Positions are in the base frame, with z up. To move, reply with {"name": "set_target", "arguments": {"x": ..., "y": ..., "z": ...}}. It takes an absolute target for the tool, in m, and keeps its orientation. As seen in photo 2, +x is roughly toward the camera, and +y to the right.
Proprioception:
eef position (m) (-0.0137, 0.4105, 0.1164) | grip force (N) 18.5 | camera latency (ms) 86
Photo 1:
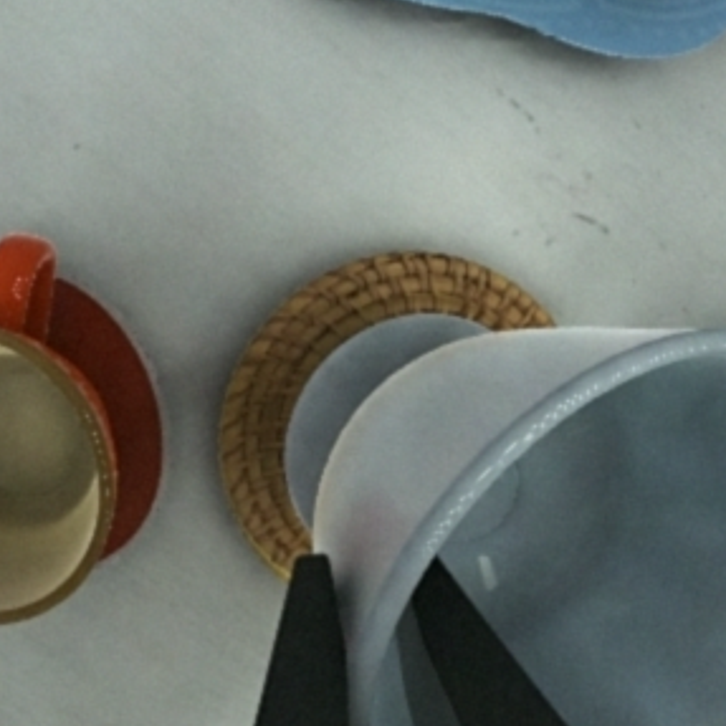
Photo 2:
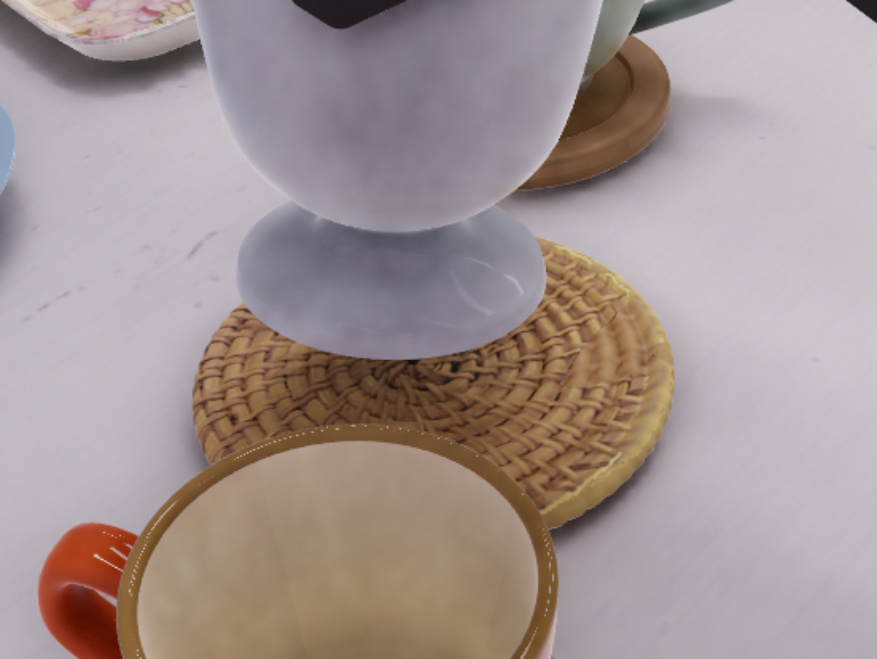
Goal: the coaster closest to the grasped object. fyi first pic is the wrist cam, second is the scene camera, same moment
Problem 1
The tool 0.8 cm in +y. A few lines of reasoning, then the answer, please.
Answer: Now at (-0.0137, 0.4105, 0.1164)
Move by (0.0000, 0.0080, 0.0000)
x: -0.0137 + 0.0000 = -0.0137
y: 0.4105 + 0.0080 = 0.4185
z: 0.1164 + 0.0000 = 0.1164
So: {"name": "set_target", "arguments": {"x": -0.0137, "y": 0.4185, "z": 0.1164}}
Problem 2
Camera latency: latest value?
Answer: 86 ms
